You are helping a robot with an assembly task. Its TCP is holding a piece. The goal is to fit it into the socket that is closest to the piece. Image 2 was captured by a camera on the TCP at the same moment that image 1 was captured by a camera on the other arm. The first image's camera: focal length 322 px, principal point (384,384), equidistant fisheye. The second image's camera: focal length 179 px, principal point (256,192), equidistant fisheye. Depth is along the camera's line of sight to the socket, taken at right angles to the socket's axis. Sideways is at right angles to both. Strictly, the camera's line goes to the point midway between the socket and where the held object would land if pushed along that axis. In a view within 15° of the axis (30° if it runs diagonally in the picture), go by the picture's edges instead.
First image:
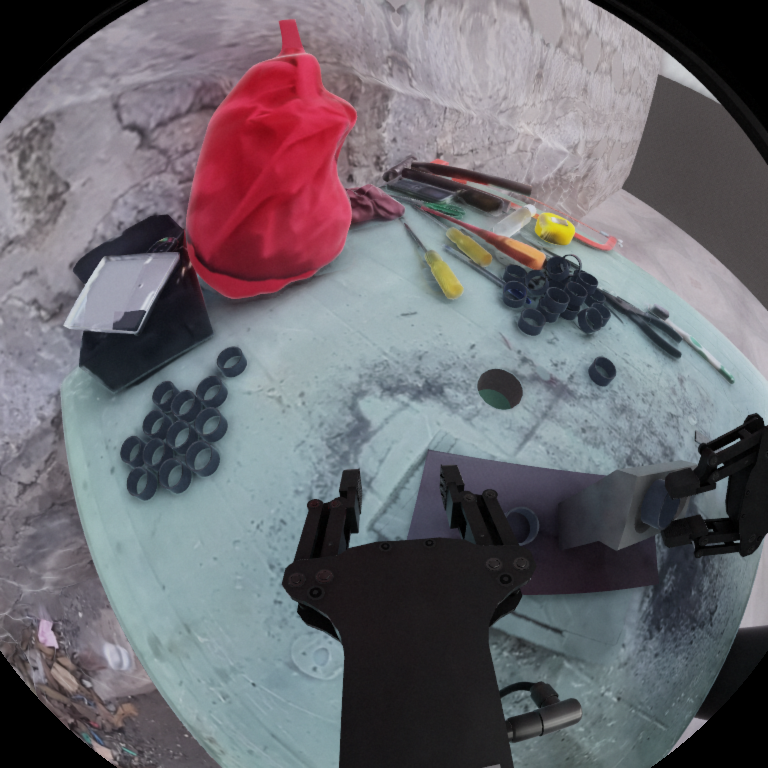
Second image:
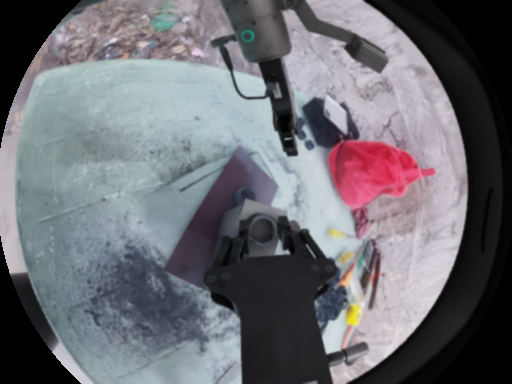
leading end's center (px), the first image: (653,501)
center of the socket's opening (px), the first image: (649,509)
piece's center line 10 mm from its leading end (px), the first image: (664,505)
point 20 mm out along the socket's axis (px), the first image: (672,519)
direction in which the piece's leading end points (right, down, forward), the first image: [-0.19, -0.05, 0.98]
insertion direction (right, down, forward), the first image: [-0.19, -0.04, 0.98]
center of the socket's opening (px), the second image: (258,227)
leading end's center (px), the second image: (263,230)
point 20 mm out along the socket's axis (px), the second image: (259,224)
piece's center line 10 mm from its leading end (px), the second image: (263,229)
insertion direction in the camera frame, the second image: [-0.01, 0.33, 0.94]
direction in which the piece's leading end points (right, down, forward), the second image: [0.00, 0.33, 0.94]
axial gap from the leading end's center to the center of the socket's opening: 0.03 cm
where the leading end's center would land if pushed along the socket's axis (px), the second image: (263,230)
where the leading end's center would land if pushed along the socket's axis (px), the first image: (652,501)

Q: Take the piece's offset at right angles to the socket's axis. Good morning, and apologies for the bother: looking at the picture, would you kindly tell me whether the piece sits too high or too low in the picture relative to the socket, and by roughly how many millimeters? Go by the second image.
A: Too low, by 3.9 mm

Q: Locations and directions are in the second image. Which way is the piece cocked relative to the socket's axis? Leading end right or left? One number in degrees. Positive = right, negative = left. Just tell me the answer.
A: 1

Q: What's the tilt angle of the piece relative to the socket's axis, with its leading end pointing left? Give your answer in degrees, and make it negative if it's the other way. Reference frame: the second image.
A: -1

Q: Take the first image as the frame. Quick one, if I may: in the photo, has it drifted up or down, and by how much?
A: Up, 6.0 mm

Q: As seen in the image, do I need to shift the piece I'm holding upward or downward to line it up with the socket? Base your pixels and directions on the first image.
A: downward
